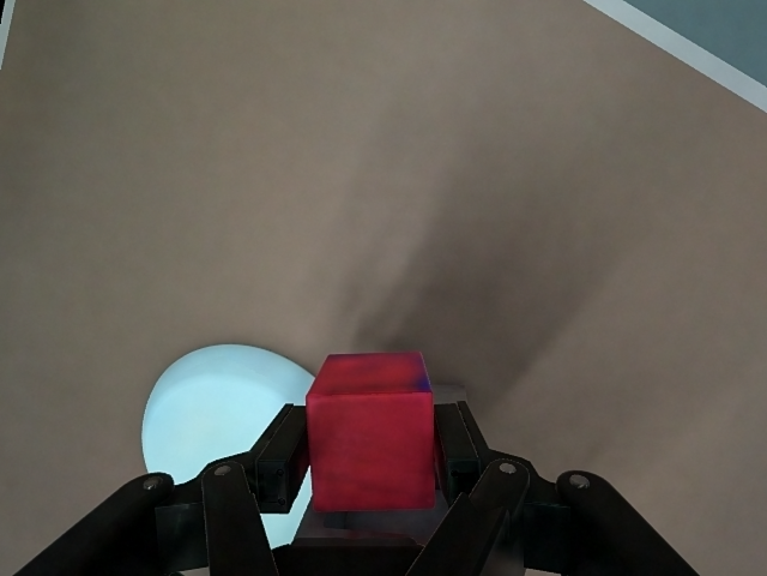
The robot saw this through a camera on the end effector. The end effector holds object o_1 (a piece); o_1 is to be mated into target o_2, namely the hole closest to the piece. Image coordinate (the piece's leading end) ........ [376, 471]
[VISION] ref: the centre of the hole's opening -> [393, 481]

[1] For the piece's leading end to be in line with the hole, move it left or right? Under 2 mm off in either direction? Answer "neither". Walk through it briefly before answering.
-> Leading end at [376, 471], hole at [393, 481]
Gap along the axis ≈ 5.2 mm
Pushed straight in, it lands at [377, 481]
Its miss has a component of 16.6 px left
Scale that way ≈ 2.13 px/mm
Offset = 16.6 / 2.13 = 7.8 mm
So: right

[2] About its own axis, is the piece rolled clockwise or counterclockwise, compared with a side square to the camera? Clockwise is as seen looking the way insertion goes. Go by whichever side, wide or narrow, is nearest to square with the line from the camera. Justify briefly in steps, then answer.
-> Across its leading end, its midline runs from [324, 473] to [429, 470]
Square to the camera, that would run from [323, 475] to [428, 468]
So it's rolled about 4° clockwise
So: clockwise

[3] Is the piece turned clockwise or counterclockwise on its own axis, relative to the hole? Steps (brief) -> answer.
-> Across its leading end, its midline runs from [324, 473] to [429, 470]
Matched to the hole, that would run from [325, 468] to [429, 474]
So it's rolled about 7° counterclockwise
So: counterclockwise

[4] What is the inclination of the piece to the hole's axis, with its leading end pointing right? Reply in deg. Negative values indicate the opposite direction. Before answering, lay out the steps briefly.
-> Leading end at [376, 471]
30 mm back along its center line: [373, 410]
If it were straight, that would be at [372, 414]
The difference has a component of 1.4 px right
At about 2.22 px/mm, that's 1.4 / 2.22 = 0.6 mm
Its tail end leans asin(0.6 / 30) = 1° that way, so its leading end points left
So: -1

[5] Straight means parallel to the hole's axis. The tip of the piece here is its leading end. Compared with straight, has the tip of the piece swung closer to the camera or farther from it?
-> closer

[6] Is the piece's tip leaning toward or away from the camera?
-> It's leaning toward the camera.
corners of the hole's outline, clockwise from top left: [352, 441], [448, 445], [453, 538], [321, 527]
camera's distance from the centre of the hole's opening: 19.0 cm
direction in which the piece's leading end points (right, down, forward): [0.04, 0.99, 0.13]
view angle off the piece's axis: 55°
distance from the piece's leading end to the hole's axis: 7.8 mm
